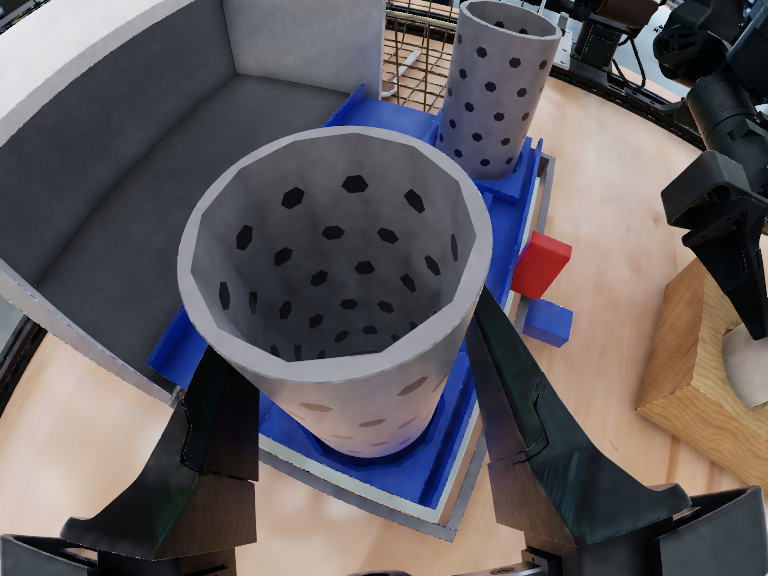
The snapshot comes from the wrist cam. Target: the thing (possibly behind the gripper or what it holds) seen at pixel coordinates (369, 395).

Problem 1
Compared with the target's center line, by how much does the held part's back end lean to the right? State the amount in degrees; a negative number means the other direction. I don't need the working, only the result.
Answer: -4
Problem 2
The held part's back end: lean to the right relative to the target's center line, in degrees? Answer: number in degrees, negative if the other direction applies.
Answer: -4
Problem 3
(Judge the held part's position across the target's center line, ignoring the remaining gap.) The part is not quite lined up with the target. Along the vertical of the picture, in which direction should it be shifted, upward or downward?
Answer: Downward
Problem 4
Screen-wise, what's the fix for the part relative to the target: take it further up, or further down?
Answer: Take it further down on the screen.
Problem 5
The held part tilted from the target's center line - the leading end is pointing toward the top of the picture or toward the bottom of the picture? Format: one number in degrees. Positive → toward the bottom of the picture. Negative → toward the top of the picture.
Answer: 1
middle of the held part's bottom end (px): [368, 389]
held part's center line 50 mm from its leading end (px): [357, 346]
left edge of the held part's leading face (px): [301, 389]
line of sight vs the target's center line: 14°
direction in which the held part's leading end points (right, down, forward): [0.03, 0.51, 0.86]
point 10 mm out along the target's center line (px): [369, 390]
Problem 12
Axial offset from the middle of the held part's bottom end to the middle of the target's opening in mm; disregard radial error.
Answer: Unclear from nearly end-on: probably 4 to 22 mm. A side view would help.
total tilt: 4°
